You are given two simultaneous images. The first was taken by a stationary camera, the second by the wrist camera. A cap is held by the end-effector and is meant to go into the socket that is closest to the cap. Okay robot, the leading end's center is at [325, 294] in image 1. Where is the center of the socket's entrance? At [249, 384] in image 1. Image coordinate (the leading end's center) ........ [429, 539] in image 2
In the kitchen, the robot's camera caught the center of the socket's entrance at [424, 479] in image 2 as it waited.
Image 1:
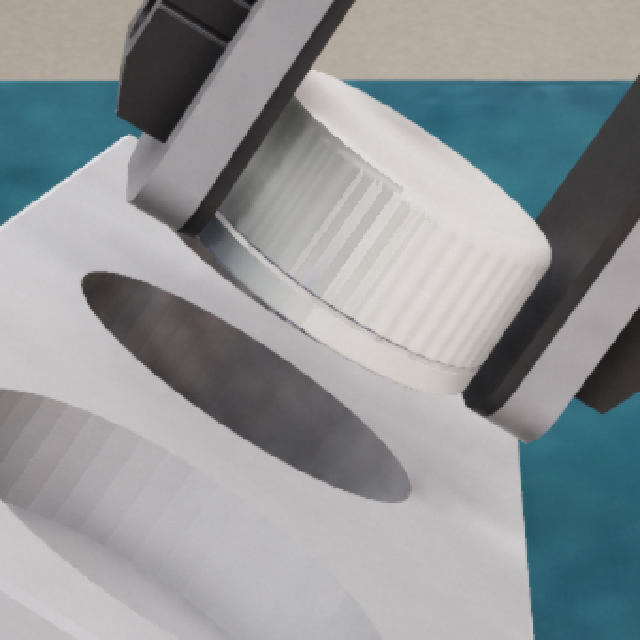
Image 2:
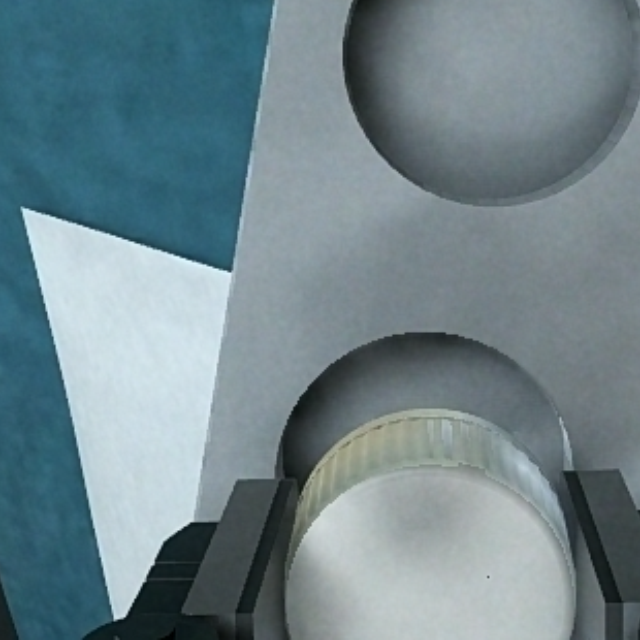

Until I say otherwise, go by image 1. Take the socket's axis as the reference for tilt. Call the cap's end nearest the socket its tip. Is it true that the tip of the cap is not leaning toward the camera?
Yes

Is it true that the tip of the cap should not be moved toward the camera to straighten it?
No

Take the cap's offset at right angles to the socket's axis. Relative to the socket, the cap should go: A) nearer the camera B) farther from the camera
B

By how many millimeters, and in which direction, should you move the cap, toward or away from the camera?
3 mm away from the camera
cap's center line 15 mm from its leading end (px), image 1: [412, 169]
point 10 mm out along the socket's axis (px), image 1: [306, 302]
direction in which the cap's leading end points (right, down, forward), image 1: [-0.57, 0.80, 0.18]
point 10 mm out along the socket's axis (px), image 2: [425, 505]
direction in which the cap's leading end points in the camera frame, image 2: [-0.02, -0.13, 0.99]
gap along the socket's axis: 12 mm
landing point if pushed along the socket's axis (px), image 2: [427, 504]
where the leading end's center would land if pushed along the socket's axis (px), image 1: [254, 397]

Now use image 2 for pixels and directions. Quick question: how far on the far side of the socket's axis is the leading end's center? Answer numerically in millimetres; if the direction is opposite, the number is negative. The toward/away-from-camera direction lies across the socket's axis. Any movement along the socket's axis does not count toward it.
3

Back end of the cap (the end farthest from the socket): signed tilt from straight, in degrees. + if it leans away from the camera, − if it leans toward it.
4°
